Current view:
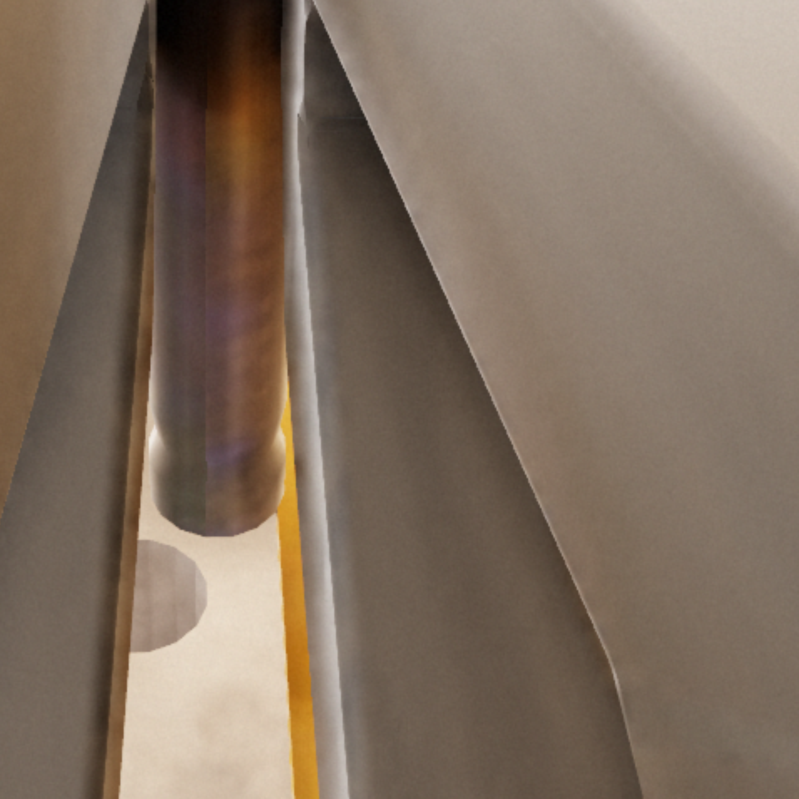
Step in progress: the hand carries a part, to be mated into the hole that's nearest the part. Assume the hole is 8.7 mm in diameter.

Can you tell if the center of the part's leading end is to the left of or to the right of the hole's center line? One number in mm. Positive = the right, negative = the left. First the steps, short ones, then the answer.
Bottom at (217, 492), hole at (133, 594)
Gap along the axis ≈ 12.6 mm
Pushed straight in, it lands at (217, 633)
Its miss has a component of 82.3 px to the right
Scale that way ≈ 16.87 px/mm
Offset = 82.3 / 16.87 = 4.9 mm
Answer: 4.9
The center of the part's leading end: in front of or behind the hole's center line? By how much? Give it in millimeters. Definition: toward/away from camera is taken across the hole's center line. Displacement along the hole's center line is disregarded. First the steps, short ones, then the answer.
Bottom at (217, 492), hole at (133, 594)
Gap along the axis ≈ 12.6 mm
Pushed straight in, it lands at (217, 633)
Its miss has a component of 40.9 px toward the viewer
Scale that way ≈ 13.13 px/mm
Offset = 40.9 / 13.13 = 3.1 mm
Answer: in front, 3.1 mm
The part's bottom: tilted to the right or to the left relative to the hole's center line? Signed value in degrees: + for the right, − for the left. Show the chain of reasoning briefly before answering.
Bottom at (217, 492)
30 mm back along its center line: (218, 62)
If it were straight, that would be at (216, 37)
The difference has a component of 0.6 px to the right
At about 23.1 px/mm, that's 0.6 / 23.1 = 0.0 mm
Its rear end leans asin(0.0 / 30) = 0° that way
Answer: 0
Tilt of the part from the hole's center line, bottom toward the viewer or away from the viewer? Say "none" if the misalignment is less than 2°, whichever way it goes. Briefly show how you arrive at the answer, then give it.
If it were straight, the part would be seen about 42° from end-on
It's seen about 38° from end-on
Its rear end leans 42 - 38 = 4° toward the viewer, so its bottom points away from the viewer
Answer: away
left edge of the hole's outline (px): (58, 597)
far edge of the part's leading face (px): (214, 440)
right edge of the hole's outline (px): (208, 592)
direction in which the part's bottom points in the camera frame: [-0.10, 0.62, 0.78]
